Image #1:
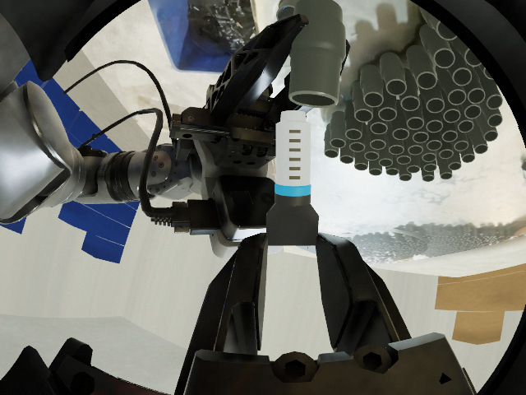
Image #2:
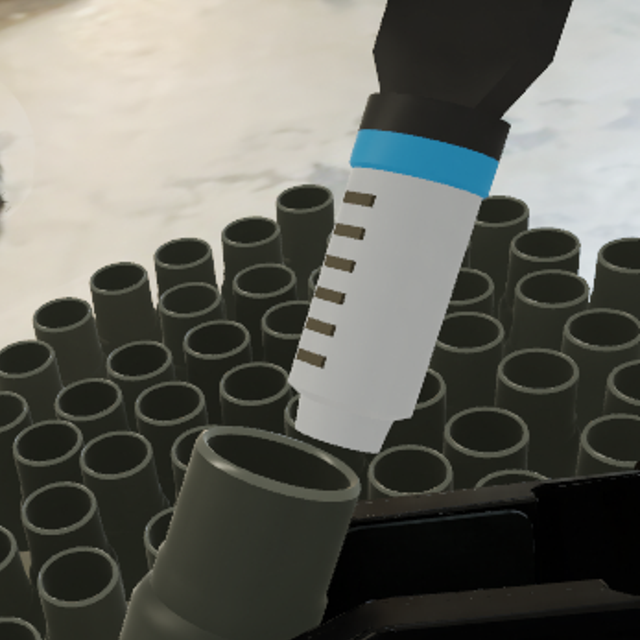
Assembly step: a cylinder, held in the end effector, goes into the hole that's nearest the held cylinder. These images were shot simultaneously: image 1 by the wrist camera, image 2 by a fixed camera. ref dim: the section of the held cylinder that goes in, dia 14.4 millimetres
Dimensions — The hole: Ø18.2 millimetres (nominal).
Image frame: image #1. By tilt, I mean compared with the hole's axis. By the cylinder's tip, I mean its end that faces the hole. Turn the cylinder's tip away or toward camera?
away

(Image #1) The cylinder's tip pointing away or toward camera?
toward

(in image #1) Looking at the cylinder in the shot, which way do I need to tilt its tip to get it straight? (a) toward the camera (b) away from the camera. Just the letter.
b

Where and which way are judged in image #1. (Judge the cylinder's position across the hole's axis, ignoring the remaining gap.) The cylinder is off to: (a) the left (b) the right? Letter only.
a

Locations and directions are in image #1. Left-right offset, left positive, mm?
7.9 mm

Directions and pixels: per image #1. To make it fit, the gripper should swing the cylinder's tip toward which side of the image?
Right
